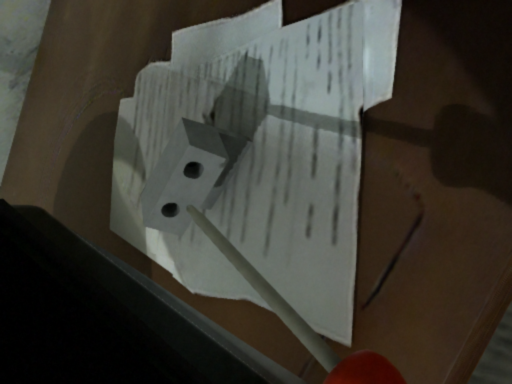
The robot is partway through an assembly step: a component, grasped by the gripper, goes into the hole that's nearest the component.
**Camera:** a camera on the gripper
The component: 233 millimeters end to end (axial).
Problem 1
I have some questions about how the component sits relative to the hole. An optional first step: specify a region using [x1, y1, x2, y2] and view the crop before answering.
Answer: [130, 150, 250, 270]
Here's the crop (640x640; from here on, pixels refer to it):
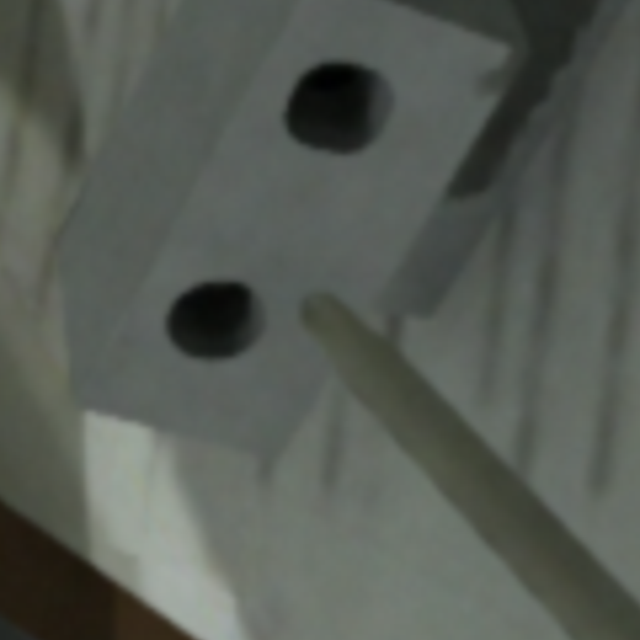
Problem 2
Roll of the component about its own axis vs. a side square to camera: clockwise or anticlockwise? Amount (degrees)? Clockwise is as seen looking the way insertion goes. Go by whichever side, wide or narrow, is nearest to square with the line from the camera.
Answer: Hard to tell from this view: somewhere between 3° clockwise and 27° anticlockwise. A closer look or another angle would help.
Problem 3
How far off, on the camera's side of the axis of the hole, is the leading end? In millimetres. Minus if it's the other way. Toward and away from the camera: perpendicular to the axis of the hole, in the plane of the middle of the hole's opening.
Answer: -3.6
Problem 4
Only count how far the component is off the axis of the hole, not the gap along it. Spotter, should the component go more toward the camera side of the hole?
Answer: Yes
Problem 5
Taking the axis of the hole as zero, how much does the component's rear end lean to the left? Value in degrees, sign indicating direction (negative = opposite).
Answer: -16
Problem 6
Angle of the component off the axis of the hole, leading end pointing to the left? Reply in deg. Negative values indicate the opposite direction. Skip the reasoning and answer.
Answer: 16
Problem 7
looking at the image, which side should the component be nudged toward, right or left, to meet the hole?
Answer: right
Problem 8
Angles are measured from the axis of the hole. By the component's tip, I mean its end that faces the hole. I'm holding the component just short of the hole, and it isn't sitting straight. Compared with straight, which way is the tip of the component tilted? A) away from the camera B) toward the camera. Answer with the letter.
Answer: A
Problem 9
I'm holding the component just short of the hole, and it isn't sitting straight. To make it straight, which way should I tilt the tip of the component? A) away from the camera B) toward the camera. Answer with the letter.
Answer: B
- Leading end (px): [307, 297]
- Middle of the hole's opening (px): [339, 108]
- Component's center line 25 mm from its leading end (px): [417, 416]
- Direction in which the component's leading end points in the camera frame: [-0.50, -0.39, 0.77]
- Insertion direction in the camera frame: [-0.26, -0.58, 0.77]
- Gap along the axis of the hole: 24.9 mm
